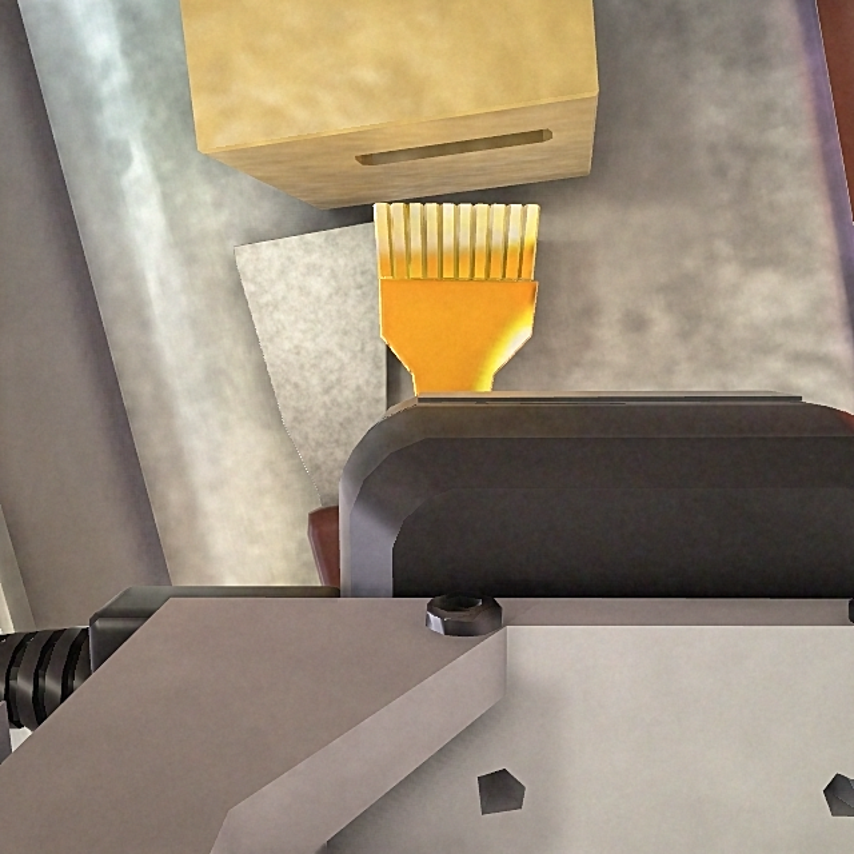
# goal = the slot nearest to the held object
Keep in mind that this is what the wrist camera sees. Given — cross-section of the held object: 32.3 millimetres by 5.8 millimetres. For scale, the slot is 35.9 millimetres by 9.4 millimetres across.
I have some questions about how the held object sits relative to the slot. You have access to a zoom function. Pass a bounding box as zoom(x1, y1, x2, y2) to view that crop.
zoom(200, 40, 580, 420)
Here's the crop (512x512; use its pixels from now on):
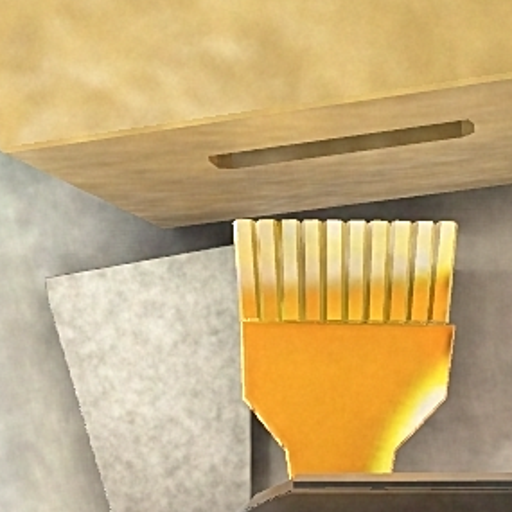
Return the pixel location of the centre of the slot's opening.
[340, 146]
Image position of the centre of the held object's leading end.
[345, 223]
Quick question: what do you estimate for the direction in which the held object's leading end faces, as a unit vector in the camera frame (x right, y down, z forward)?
[0.01, -1.00, -0.07]
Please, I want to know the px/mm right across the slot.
7.4
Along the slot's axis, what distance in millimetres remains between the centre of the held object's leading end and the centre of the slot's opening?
8.8 mm
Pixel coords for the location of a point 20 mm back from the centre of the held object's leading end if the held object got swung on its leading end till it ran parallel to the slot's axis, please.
[357, 362]
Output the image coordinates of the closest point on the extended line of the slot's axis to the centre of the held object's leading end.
[346, 212]
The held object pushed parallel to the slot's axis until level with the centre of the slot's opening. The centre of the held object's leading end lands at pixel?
[339, 161]
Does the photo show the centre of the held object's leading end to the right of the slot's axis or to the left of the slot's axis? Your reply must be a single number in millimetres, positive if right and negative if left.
-0.3
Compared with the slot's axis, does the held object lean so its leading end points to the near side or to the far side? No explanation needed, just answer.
Far side
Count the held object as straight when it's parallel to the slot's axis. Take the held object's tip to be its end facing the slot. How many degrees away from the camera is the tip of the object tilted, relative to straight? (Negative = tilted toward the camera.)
2°
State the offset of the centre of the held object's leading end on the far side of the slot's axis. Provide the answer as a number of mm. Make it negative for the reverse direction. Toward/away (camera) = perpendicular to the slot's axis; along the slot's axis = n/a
9.3
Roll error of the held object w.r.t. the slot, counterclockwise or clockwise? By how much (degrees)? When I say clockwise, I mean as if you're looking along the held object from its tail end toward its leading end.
10 degrees clockwise
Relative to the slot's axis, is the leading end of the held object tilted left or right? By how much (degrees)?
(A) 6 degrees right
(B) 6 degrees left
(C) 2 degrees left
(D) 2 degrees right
A
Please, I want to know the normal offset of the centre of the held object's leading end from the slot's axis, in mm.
9.3
